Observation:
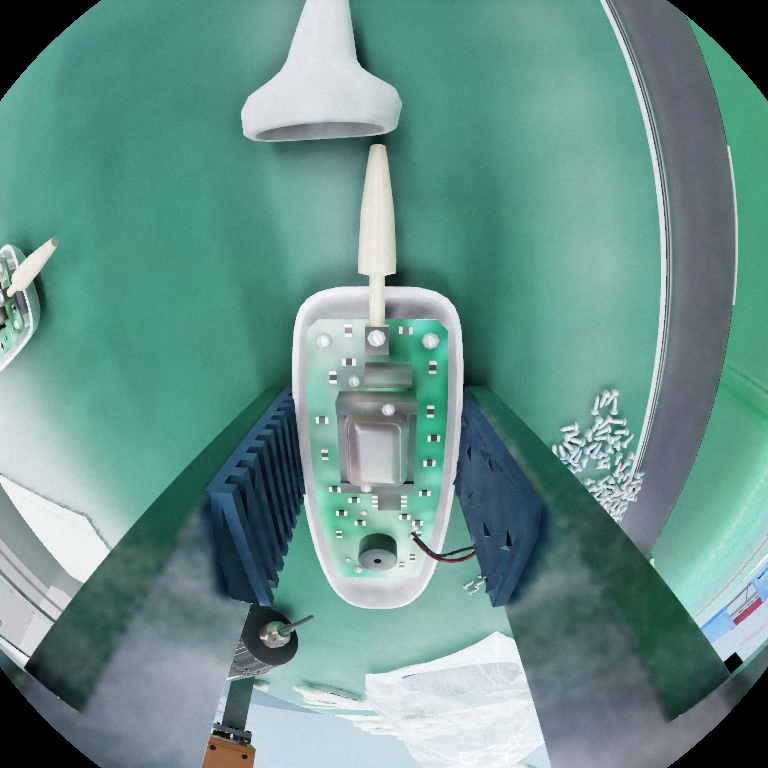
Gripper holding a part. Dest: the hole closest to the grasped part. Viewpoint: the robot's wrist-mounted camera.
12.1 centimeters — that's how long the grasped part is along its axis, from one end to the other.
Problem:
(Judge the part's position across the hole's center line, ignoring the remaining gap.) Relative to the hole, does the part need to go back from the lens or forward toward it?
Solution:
Forward toward the lens, 6 mm.
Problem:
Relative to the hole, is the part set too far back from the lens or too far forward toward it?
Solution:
Too far back from the lens, 6 mm.
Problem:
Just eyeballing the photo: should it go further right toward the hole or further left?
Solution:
It should go further left.
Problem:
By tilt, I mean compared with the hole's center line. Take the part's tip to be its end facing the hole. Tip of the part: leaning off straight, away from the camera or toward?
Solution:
Away
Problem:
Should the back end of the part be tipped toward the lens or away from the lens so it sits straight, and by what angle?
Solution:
Away from the lens, 9°
